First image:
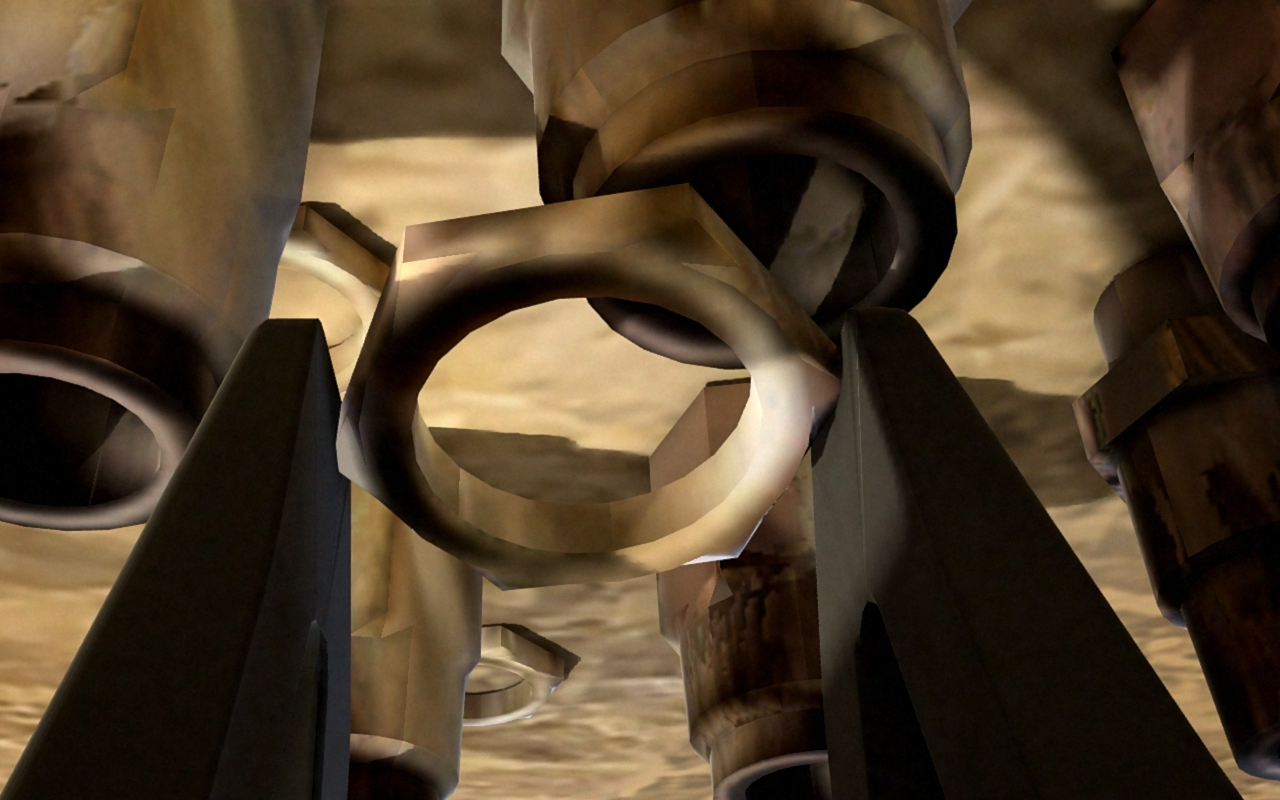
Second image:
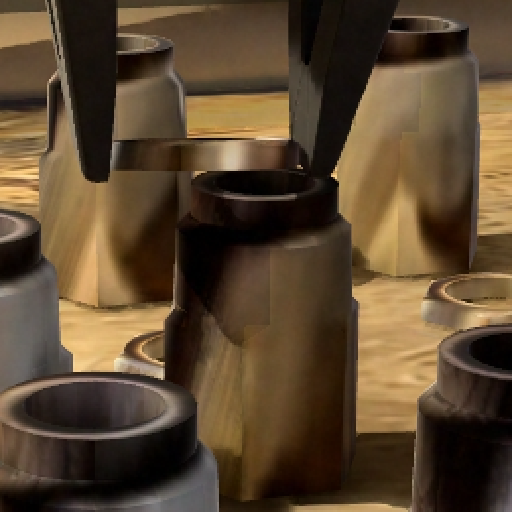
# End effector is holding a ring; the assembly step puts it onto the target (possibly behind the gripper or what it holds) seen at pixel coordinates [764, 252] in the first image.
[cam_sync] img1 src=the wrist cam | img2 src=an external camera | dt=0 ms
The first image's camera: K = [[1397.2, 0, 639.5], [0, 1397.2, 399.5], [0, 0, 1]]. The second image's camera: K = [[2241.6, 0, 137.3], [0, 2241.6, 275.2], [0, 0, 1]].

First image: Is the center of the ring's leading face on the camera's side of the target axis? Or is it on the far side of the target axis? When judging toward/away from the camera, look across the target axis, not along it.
far side
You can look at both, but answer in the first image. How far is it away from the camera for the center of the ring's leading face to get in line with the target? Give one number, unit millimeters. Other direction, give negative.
-5.6
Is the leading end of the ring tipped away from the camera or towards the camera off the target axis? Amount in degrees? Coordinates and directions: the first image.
11.3 deg away
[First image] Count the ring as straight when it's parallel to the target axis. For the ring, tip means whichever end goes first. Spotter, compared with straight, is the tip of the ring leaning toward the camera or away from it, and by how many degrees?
Away from the camera, 11.3°
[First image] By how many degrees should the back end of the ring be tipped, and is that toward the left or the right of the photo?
2.4°, toward the left.
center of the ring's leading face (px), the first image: (585, 387)
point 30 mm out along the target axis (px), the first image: (834, 773)
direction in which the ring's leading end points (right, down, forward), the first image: [-0.07, -0.67, 0.74]
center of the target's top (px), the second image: (264, 182)
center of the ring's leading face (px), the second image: (203, 168)
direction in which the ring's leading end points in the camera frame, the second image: [0.01, 1.00, 0.08]
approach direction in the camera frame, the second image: [0.00, 0.96, 0.28]
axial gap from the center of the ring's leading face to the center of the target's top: 4.1 mm
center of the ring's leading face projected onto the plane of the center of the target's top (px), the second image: (203, 196)
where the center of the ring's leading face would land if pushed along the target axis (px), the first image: (583, 331)
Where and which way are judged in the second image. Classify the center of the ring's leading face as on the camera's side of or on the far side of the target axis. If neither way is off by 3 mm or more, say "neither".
camera's side
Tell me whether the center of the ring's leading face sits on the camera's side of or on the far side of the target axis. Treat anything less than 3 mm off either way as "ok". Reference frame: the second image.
camera's side
